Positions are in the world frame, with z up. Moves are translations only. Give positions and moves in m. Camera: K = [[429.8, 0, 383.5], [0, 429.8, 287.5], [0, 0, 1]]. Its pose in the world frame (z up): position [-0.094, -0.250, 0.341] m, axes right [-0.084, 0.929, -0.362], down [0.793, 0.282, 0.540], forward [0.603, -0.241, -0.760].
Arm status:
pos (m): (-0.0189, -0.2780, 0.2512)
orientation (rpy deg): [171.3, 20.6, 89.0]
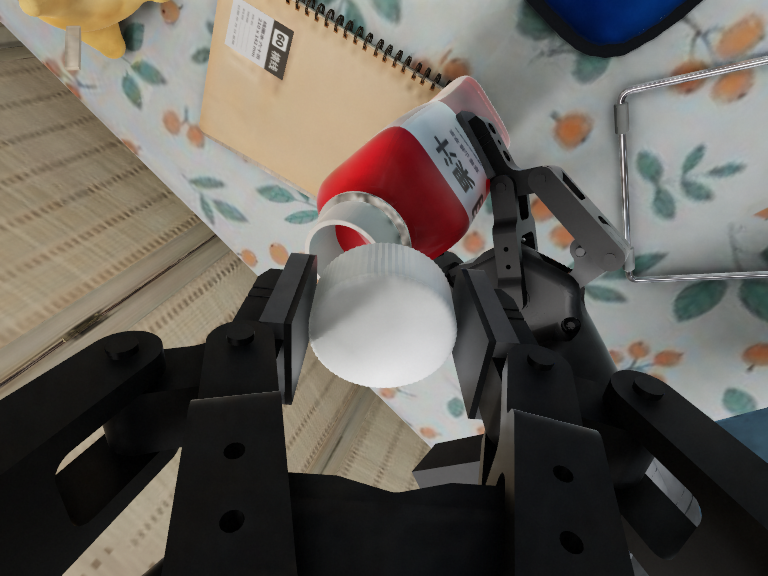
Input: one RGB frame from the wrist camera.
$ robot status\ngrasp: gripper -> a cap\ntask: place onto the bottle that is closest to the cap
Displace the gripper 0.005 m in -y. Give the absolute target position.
(-0.0189, -0.2830, 0.2512)

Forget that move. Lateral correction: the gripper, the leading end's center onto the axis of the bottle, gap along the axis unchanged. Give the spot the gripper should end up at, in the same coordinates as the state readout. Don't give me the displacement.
(-0.0114, -0.3024, 0.2512)
